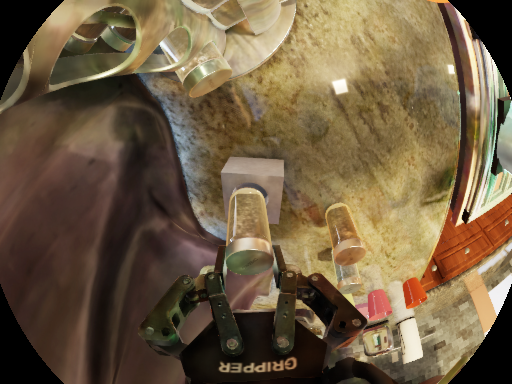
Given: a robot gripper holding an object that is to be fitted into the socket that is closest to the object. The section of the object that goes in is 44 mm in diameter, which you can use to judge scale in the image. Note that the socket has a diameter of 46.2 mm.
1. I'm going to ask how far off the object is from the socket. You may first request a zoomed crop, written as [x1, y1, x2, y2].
[170, 150, 310, 290]
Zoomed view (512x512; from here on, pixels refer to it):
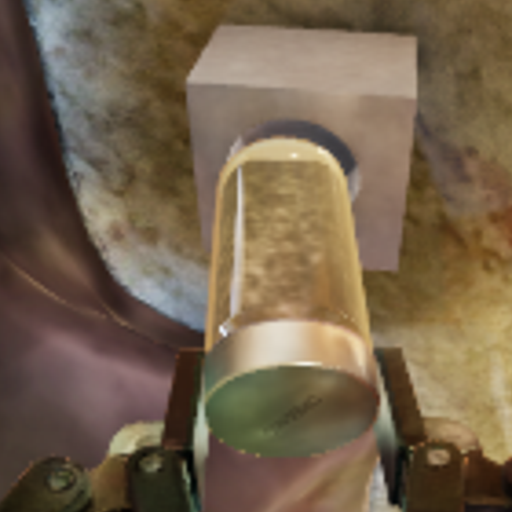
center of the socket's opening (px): (292, 176)
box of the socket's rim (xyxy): [227, 118, 359, 227]
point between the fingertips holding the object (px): (288, 373)
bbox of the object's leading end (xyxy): [219, 134, 344, 233]
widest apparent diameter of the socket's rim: 134 px
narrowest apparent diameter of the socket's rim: 106 px
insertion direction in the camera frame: [0.12, -0.56, 0.82]
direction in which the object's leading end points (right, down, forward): [-0.06, -0.57, 0.82]
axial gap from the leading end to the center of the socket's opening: 0.0048 m
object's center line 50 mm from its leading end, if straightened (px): (254, 291)
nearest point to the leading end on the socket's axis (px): (290, 184)
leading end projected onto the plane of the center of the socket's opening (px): (284, 178)

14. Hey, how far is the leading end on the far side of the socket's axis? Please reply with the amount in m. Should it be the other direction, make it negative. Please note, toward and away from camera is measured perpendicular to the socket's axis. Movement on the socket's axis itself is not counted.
0.0021

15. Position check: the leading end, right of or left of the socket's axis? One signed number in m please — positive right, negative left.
-0.0026

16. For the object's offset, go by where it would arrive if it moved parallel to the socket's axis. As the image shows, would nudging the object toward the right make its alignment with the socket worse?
No

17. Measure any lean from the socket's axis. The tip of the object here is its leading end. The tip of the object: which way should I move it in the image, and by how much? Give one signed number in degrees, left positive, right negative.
-10°

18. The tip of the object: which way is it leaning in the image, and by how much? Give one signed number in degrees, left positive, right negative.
10°
